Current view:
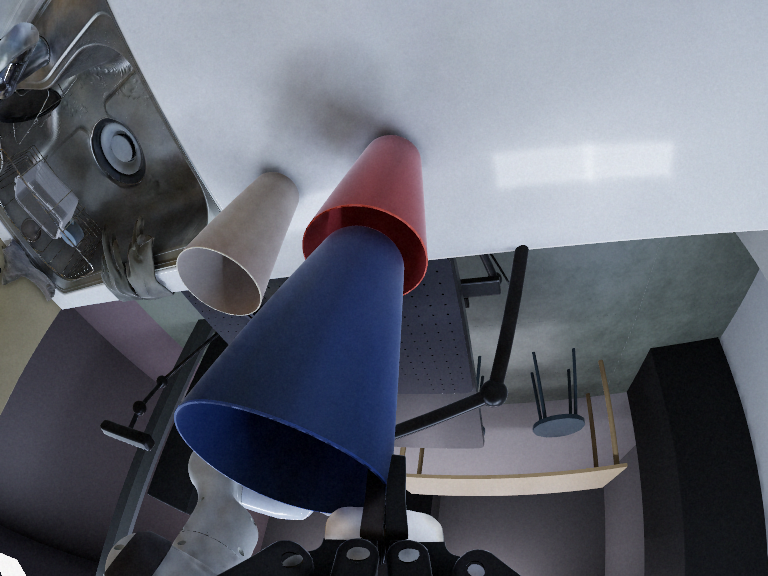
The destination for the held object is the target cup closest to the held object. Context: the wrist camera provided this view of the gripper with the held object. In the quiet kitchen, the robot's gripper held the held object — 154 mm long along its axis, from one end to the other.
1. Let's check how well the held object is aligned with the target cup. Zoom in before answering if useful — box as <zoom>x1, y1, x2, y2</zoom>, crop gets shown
<zoom>120, 90, 560, 530</zoom>
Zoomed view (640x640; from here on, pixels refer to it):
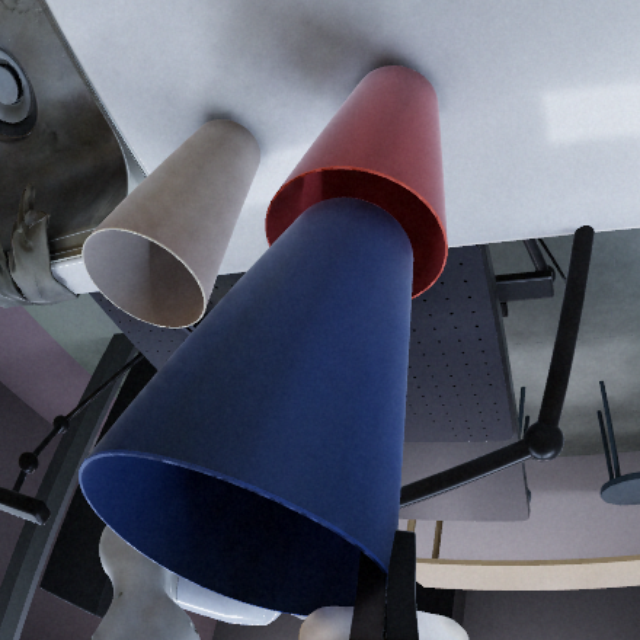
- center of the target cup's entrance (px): (354, 244)
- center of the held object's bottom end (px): (351, 251)
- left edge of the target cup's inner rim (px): (266, 219)
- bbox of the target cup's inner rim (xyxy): [267, 168, 445, 304]
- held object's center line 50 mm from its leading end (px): (323, 317)
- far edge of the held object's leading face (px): (337, 297)
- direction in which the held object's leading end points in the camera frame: [0.17, -0.58, 0.80]
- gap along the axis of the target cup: 6 mm
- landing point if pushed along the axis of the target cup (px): (353, 243)

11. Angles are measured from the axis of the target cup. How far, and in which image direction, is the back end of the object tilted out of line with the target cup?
4° to the left

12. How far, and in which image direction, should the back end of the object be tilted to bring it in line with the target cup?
4° to the right

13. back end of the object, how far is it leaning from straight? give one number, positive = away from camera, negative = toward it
-11°

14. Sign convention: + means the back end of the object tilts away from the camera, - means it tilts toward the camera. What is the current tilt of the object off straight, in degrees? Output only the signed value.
-11
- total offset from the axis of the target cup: 0 mm
